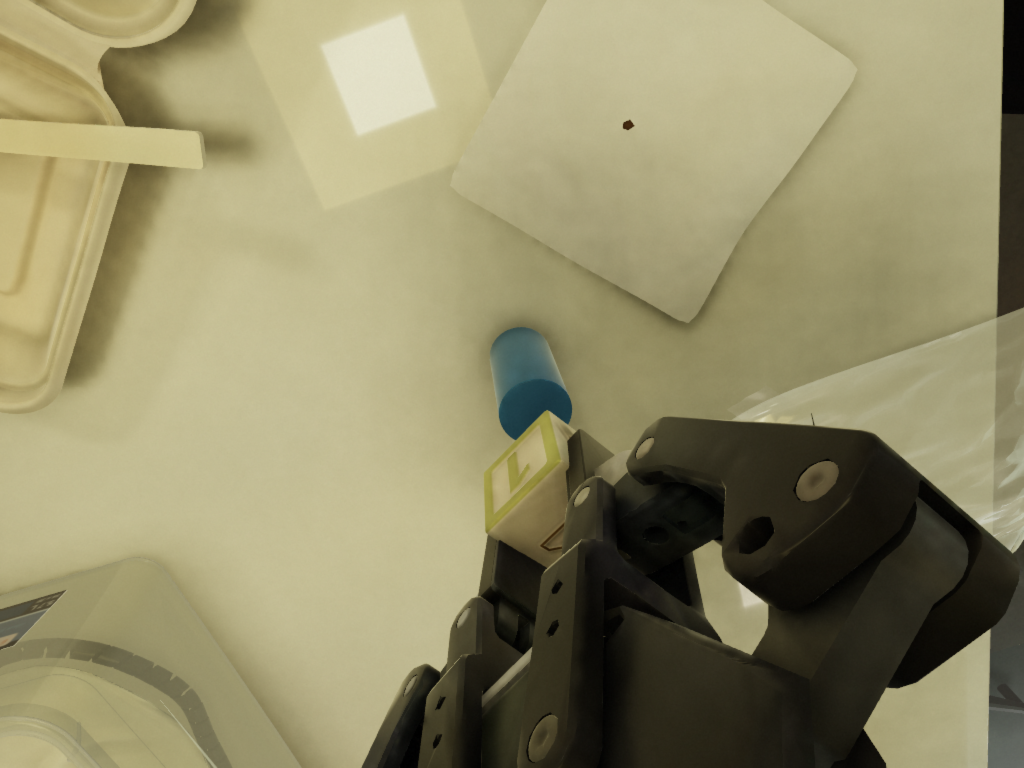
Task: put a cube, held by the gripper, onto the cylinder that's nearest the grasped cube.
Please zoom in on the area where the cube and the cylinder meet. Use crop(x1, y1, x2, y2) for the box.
crop(420, 270, 690, 540)
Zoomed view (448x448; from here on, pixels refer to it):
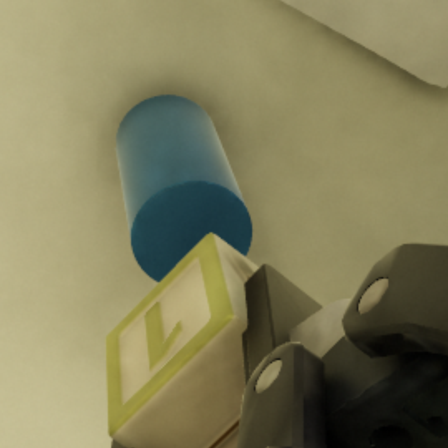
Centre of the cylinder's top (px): (192, 237)
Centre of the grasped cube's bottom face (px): (216, 327)
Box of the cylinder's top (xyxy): [130, 181, 253, 290]
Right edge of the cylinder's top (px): (252, 221)
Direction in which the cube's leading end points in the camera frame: [-0.07, -0.41, 0.91]
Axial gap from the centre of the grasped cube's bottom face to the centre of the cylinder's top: 51.0 mm
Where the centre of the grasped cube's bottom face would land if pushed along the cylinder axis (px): (183, 208)
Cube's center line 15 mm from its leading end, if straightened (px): (229, 374)
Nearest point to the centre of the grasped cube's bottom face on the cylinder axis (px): (226, 361)

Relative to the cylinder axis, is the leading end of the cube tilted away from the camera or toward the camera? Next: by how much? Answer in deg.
1 degree away

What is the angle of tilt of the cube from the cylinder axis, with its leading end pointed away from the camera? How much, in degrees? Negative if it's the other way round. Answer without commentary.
1

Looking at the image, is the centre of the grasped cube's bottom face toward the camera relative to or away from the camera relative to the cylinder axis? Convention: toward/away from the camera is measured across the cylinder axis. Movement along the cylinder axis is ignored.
Toward

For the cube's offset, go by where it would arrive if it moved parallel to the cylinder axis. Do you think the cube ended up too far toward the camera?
Yes

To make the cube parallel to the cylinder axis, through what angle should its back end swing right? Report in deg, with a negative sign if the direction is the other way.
1
